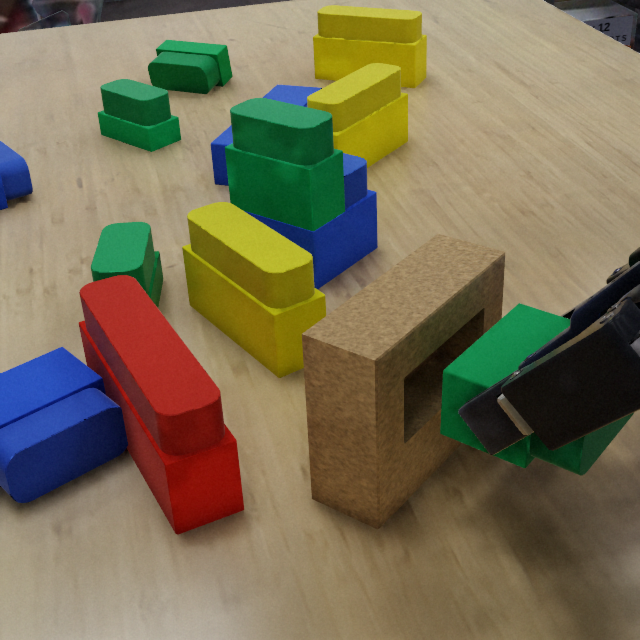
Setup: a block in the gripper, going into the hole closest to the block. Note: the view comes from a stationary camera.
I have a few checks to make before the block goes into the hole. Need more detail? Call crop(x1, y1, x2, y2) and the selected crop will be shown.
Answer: crop(300, 220, 610, 530)
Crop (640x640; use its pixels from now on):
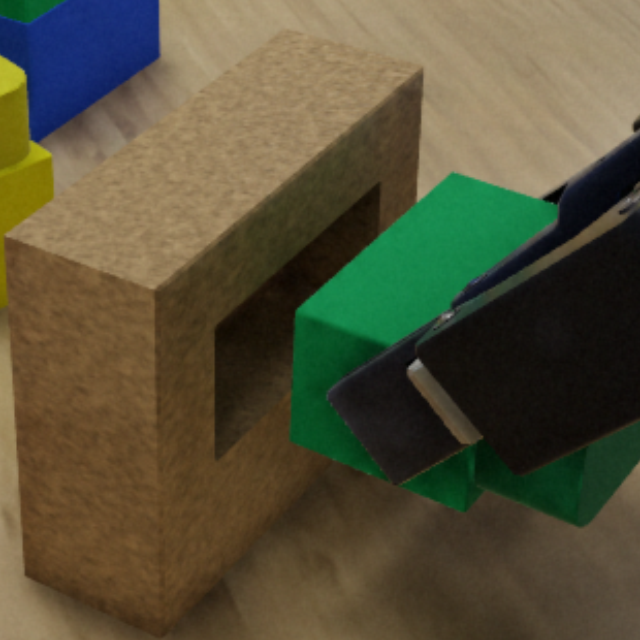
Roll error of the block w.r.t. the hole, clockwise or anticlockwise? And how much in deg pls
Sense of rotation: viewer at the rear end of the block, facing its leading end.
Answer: Clockwise, 0.6°
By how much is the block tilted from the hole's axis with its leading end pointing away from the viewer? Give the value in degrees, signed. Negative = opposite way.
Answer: -0.3
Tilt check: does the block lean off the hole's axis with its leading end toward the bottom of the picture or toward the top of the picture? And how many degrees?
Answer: Up, 0.9°
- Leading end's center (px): x=373, y=302
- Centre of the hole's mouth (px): x=300, y=317
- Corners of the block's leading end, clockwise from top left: x=294, y=310, x=453, y=169, x=442, y=295, x=288, y=443
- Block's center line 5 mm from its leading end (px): x=395, y=310
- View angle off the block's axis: 67.7°
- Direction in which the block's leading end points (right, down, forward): [-0.80, -0.30, 0.52]
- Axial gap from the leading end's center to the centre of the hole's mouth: 14.7 mm
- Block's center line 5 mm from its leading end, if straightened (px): x=395, y=310
